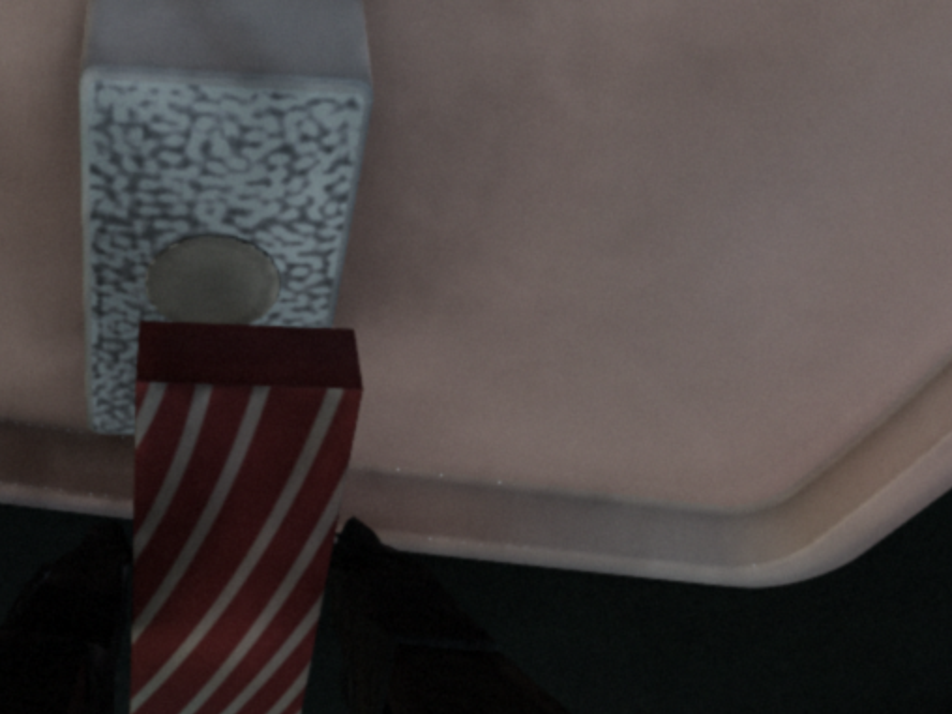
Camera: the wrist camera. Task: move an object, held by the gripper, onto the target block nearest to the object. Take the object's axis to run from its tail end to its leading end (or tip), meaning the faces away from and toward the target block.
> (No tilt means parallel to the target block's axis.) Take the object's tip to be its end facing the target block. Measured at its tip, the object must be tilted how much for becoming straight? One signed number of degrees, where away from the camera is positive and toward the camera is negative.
-7°

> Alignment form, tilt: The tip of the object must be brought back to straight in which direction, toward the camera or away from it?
The tip must be brought back 7° toward the camera.

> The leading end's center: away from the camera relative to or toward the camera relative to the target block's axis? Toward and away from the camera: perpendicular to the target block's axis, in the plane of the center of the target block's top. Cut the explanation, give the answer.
away

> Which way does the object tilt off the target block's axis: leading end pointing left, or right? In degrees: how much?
0°

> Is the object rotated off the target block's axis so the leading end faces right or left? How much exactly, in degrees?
0°

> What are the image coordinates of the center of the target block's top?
(210, 290)

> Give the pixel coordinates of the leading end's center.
(226, 535)

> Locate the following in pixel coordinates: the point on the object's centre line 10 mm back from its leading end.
(226, 594)

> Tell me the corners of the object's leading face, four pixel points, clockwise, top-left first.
(139, 313), (353, 322), (288, 693), (132, 689)

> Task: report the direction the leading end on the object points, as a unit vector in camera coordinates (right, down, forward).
[-0.02, -0.70, 0.71]

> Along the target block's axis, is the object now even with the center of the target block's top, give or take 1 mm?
no

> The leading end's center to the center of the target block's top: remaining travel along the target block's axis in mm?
31.7 mm

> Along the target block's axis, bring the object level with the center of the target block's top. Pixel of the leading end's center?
(225, 358)

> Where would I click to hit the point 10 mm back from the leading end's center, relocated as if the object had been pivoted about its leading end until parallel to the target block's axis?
(226, 600)

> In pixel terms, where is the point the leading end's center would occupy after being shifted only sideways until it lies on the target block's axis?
(209, 471)
